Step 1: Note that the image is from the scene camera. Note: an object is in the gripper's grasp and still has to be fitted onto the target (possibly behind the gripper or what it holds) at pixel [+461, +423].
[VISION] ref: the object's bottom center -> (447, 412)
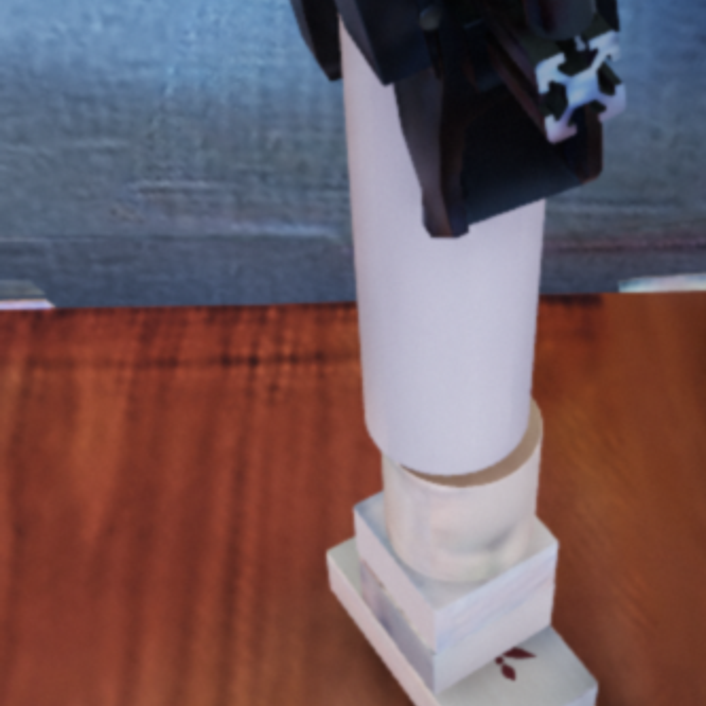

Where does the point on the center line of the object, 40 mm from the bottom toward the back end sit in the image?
(448, 246)

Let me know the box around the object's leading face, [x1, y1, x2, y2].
[365, 354, 528, 476]

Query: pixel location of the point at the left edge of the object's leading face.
(364, 412)

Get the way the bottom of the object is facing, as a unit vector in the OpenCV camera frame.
[-0.06, 0.67, 0.74]

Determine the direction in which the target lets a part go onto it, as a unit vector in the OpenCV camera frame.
[-0.06, 0.65, 0.75]

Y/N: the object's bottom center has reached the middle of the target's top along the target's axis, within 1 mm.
Yes

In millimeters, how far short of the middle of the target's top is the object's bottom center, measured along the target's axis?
0.4 mm

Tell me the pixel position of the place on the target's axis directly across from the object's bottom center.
(461, 422)

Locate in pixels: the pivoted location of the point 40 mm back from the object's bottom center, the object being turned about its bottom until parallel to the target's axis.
(447, 249)

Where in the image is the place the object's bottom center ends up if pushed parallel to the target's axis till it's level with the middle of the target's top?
(447, 414)

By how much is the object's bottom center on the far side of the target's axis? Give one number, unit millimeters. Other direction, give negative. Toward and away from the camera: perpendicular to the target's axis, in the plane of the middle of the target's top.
2.2

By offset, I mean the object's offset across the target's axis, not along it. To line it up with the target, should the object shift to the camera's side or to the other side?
the camera's side

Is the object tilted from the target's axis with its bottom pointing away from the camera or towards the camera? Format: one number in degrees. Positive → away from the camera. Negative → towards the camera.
-1

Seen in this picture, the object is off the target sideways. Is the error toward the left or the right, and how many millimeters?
Toward the left, 2.6 mm
